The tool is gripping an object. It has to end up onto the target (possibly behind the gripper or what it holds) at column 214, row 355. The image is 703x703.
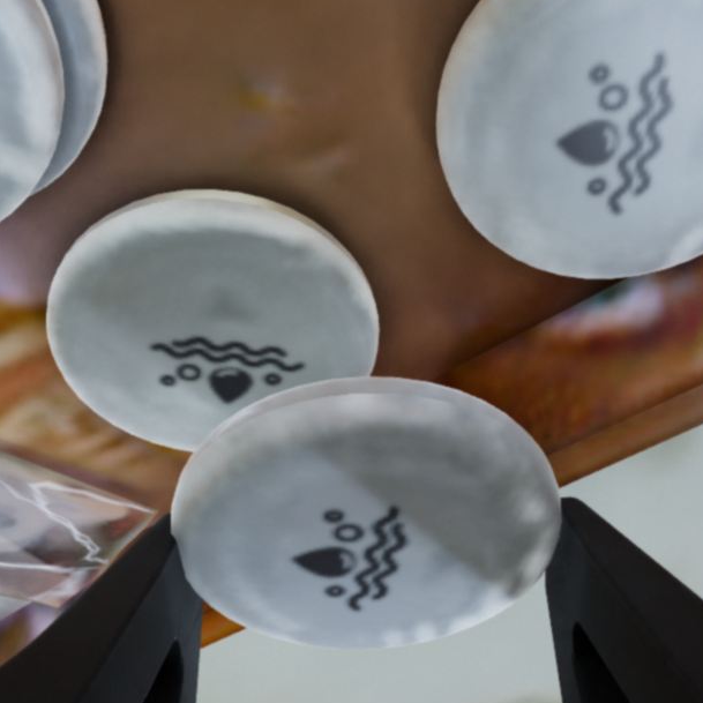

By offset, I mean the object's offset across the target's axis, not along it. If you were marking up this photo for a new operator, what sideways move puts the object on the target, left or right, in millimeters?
Left, 19.2 mm

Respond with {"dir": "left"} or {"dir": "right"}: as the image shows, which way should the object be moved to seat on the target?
{"dir": "left"}

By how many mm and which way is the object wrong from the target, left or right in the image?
19.2 mm right
